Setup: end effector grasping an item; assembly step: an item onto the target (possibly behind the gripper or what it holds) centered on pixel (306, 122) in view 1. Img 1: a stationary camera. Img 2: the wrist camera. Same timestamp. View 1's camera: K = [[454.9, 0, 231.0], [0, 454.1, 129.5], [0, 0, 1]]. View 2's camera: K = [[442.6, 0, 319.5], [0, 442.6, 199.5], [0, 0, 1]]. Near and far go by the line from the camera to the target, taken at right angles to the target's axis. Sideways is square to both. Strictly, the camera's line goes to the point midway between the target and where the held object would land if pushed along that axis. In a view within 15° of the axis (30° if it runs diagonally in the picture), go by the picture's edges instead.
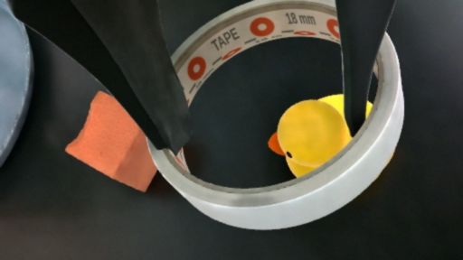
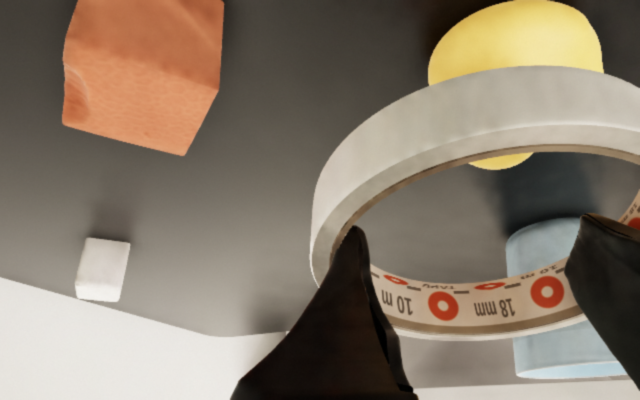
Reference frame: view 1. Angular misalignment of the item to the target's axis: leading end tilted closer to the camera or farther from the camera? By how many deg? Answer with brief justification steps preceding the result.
If it were straight, the item would be seen about 26° from end-on
It's seen about 39° from end-on
Its rear end leans 39 - 26 = 13° farther from the camera, so its leading end points closer to the camera
So: 13° closer
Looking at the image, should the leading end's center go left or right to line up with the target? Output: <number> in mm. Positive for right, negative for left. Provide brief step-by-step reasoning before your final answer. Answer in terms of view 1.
Leading end at x=275, y=115, target at x=306, y=122
Gap along the axis ≈ 14.6 mm
Pushed straight on, it lands at x=283, y=128
Its miss has a component of 22.2 px left
Scale that way ≈ 2.54 px/mm
Offset = 22.2 / 2.54 = 8.7 mm
So: 8.7
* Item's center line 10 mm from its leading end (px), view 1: x=267, y=99
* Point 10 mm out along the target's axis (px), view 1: x=301, y=113
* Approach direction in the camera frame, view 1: [0.32, 0.33, 0.89]
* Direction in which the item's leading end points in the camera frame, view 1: [0.36, 0.53, 0.77]
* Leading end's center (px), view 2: x=478, y=209
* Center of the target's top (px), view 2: x=503, y=160
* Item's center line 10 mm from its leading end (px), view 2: x=487, y=240
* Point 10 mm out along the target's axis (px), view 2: x=510, y=191
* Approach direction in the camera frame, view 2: [-0.02, -0.89, 0.46]
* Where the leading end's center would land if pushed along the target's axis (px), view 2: x=469, y=163
